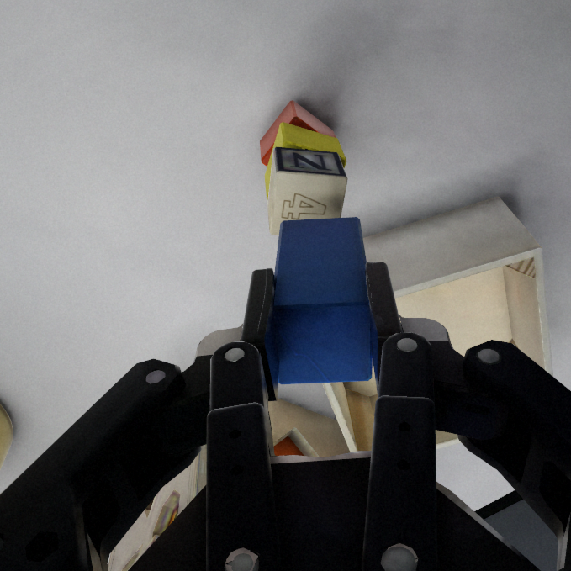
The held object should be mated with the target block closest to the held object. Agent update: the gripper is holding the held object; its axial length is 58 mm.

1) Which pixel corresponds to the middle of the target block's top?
(308, 207)

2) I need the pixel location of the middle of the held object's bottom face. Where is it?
(321, 253)

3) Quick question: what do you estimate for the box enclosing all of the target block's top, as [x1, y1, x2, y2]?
[269, 170, 348, 240]

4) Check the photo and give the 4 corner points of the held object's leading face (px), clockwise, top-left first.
(279, 219), (359, 215), (360, 284), (285, 287)

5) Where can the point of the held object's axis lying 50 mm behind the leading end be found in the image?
(322, 330)

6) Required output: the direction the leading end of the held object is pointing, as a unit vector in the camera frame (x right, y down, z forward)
[0.00, -0.52, 0.85]

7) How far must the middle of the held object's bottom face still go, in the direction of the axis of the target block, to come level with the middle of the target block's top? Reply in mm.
31 mm

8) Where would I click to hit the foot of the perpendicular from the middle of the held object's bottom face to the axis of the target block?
(315, 243)

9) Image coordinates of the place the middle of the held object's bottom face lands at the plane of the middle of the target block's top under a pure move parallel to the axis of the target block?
(313, 216)

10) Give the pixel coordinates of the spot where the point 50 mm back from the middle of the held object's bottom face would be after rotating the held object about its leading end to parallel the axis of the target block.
(339, 334)

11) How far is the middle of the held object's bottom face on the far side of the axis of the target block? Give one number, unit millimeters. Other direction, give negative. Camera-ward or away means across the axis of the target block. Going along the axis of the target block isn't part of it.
+5

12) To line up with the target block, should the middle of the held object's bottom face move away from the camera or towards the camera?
Towards

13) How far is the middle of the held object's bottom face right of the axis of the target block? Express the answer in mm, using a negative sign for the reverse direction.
+1

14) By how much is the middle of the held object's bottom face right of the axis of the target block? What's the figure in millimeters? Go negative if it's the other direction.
+1

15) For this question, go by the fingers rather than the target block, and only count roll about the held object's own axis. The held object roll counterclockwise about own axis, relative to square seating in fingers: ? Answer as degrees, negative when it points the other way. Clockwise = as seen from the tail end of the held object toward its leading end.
-1

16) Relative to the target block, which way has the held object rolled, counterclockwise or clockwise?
Counterclockwise

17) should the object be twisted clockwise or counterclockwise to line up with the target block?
clockwise

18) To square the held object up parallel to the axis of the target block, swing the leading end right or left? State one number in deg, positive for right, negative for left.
-5

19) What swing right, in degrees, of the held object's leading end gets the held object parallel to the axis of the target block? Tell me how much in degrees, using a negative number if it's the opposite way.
-5

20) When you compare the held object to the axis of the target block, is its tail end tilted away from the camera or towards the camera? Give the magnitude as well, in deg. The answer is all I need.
Towards, 3°

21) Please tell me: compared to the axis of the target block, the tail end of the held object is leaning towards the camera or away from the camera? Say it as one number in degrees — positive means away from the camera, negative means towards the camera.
-3

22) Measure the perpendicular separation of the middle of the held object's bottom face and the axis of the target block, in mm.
5 mm

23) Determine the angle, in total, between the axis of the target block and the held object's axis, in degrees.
6°
